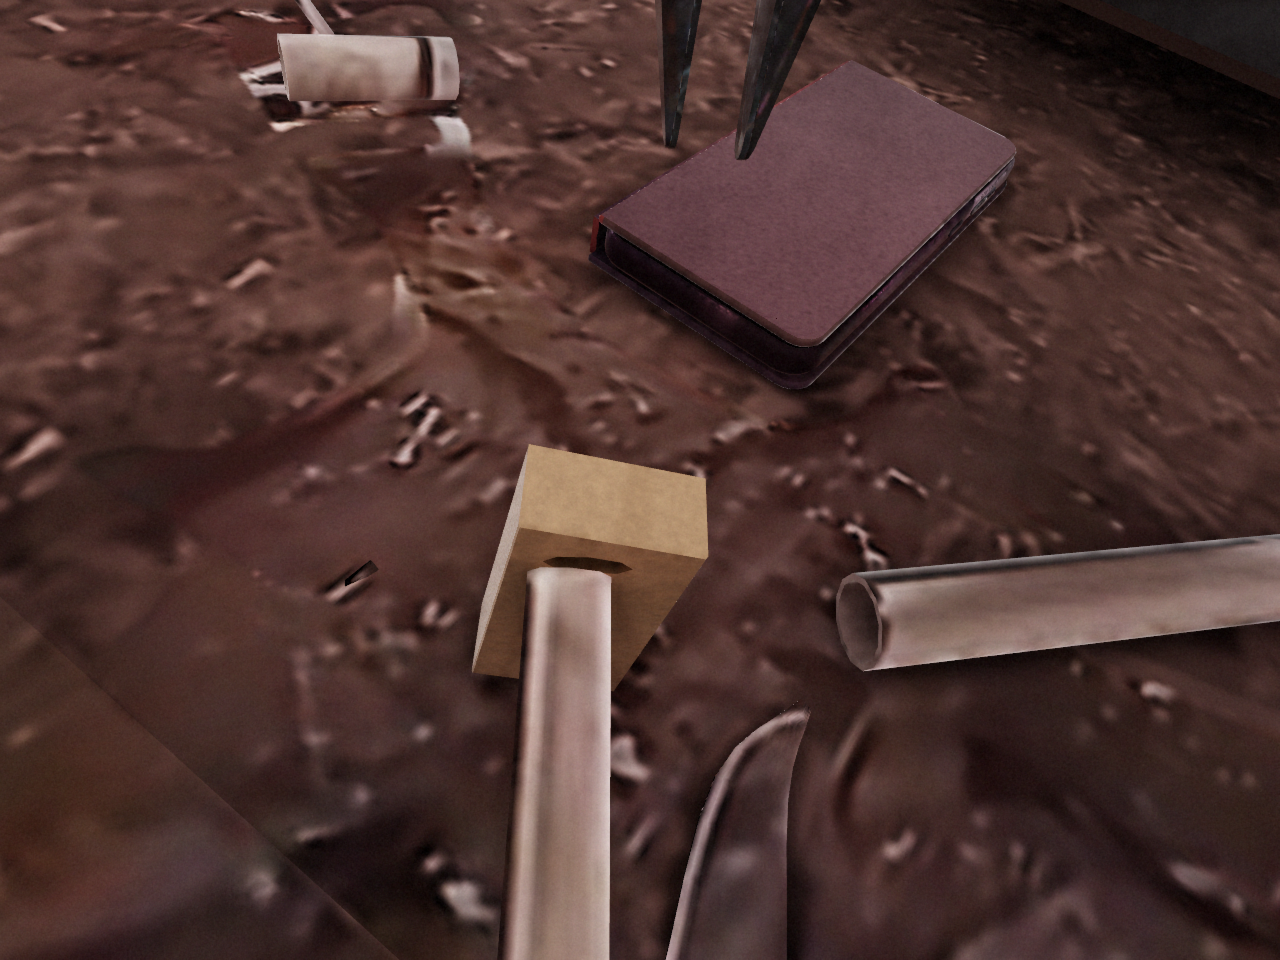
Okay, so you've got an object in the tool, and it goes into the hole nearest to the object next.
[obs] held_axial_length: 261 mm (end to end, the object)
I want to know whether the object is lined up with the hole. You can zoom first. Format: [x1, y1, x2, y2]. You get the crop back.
[420, 510, 760, 850]
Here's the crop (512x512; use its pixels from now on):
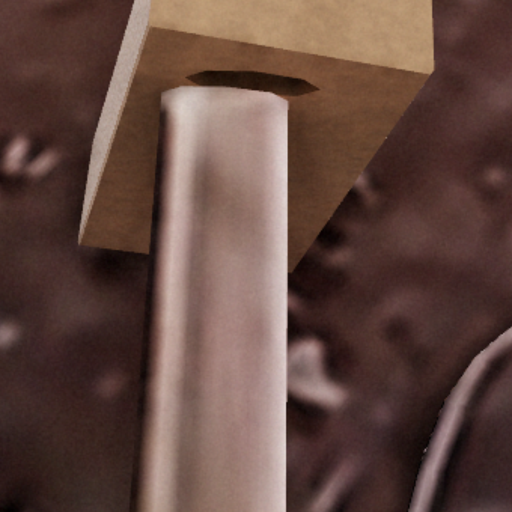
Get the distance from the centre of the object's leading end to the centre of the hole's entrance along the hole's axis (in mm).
0.6
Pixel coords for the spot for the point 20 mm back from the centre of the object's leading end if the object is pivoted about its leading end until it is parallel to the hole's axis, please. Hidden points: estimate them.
(211, 269)
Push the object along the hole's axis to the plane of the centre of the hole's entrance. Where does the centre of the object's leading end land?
(225, 91)
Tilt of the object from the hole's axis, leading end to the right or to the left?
left
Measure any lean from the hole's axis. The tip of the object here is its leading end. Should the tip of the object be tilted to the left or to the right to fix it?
The tip should be tilted to the right.
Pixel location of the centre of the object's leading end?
(225, 96)
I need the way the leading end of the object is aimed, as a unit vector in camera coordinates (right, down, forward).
[-0.02, -0.79, 0.61]
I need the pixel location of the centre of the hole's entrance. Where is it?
(252, 83)
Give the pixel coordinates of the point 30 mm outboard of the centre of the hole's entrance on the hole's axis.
(234, 356)
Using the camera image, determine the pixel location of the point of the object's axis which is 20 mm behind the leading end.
(218, 267)
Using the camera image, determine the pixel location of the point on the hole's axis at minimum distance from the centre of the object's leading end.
(252, 88)
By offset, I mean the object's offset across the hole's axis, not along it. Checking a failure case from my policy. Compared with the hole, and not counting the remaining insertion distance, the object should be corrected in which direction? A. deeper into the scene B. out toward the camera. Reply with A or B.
B
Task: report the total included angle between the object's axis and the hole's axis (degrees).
2
